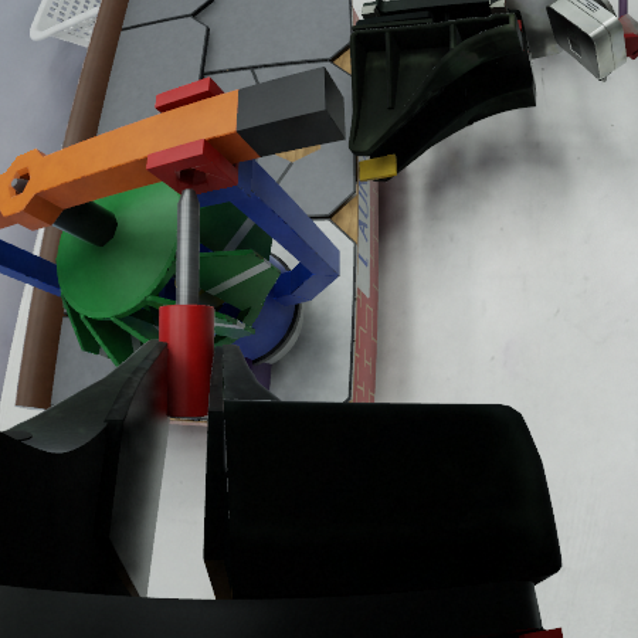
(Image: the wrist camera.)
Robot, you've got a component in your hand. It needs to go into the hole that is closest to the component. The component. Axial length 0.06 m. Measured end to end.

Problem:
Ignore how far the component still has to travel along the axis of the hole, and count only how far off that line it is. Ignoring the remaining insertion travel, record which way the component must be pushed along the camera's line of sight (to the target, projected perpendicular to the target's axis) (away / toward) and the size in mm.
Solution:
Toward, 2.2 mm
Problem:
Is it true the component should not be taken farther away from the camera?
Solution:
Yes
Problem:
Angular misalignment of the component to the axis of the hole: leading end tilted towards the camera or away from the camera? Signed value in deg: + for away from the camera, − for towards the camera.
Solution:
-10
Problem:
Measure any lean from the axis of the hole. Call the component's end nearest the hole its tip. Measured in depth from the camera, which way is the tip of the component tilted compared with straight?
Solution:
Toward the camera
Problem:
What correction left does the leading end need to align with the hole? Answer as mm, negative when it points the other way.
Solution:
-0.4
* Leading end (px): (188, 190)
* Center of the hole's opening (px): (191, 177)
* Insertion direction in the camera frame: [0.07, -0.98, 0.21]
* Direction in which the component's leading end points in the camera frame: [0.01, -1.00, 0.03]
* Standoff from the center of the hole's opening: 2.9 mm
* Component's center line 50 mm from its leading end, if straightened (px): (172, 373)
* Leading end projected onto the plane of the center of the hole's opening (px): (189, 180)
